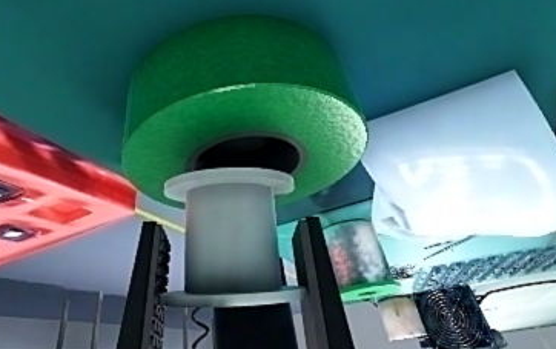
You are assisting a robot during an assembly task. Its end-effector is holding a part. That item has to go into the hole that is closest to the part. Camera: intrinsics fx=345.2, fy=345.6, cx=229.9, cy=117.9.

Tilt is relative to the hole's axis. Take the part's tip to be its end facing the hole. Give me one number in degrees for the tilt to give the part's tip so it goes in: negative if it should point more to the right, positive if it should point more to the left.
+4°
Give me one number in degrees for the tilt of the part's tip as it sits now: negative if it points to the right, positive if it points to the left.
-4°
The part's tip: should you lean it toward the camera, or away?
away
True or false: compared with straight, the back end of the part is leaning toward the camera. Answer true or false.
false
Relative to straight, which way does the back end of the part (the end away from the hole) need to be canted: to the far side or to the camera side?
Camera side
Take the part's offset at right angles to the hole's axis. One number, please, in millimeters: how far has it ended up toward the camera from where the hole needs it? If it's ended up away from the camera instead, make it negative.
+23 mm
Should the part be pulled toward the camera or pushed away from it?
pushed
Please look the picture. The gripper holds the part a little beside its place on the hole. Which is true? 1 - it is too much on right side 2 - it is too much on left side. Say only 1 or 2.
2
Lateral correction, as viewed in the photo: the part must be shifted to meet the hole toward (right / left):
Right
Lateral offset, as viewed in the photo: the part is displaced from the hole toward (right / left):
Left
